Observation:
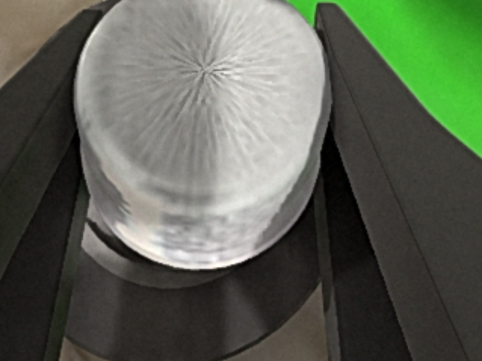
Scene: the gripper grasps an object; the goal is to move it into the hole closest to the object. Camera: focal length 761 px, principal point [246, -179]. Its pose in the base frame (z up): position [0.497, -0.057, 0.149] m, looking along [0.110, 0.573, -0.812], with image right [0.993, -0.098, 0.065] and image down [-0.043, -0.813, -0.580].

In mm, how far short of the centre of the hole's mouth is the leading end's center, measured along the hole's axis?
Can't tell exactly from nearly end-on: roughly 17 to 30 mm. A look from the side would help.
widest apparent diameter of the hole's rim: 226 px
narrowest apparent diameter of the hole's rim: 209 px
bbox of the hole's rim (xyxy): [69, 45, 279, 269]
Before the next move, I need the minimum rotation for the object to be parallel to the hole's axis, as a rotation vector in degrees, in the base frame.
[12, 0, 0]
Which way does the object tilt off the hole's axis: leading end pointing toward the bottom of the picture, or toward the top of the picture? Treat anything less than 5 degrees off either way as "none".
down
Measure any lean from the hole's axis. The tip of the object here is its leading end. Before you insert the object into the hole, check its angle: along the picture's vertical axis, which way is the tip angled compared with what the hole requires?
Down
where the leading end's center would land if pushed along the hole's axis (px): [200, 167]
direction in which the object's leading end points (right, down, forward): [-0.05, 0.73, 0.68]
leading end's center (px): [202, 138]
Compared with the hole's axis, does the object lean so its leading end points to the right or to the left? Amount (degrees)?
1 degree right
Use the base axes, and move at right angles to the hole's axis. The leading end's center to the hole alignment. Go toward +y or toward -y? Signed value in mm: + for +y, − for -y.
3
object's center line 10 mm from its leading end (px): [203, 102]
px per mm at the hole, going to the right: 6.5
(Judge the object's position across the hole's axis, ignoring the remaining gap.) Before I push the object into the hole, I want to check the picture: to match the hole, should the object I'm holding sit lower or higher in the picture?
higher
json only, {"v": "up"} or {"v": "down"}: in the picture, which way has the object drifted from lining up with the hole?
{"v": "down"}
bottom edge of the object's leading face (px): [198, 269]
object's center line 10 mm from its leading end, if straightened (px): [204, 119]
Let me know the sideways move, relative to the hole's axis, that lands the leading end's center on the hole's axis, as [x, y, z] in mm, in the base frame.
[-3.6, 3.1, 0.0]
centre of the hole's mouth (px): [175, 148]
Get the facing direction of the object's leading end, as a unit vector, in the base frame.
[-0.01, -0.20, -0.98]
